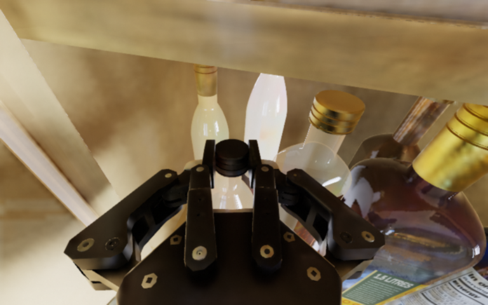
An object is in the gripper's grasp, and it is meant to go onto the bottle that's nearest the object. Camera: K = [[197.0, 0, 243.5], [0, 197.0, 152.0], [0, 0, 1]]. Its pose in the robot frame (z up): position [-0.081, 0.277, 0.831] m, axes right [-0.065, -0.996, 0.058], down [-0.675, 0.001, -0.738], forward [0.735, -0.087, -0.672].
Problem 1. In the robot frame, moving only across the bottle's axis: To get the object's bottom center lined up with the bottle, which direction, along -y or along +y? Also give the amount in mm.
+y, 4 mm
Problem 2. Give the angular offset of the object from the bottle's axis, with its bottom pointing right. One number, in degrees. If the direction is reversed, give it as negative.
1
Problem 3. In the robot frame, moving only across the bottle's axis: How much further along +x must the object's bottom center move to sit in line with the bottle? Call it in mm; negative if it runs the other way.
-2
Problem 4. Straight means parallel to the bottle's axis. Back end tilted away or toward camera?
away
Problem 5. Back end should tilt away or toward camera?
toward
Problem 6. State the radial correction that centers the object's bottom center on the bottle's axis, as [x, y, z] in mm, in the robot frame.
[-1.7, 3.5, 0.0]
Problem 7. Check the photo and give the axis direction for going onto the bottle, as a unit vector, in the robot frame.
[0.00, 0.00, -1.00]
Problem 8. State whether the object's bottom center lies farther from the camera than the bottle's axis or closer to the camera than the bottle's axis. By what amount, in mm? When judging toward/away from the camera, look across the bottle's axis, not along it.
Farther, 2 mm
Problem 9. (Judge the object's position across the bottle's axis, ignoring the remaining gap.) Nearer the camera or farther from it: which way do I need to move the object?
Nearer the camera.
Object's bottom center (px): (231, 165)
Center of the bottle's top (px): (227, 170)
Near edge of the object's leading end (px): (231, 177)
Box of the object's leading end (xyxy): [214, 155, 249, 177]
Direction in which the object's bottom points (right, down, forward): [-0.04, 0.81, 0.58]
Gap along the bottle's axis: 4 mm
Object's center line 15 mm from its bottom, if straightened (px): (232, 153)
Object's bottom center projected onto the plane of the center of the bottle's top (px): (231, 168)
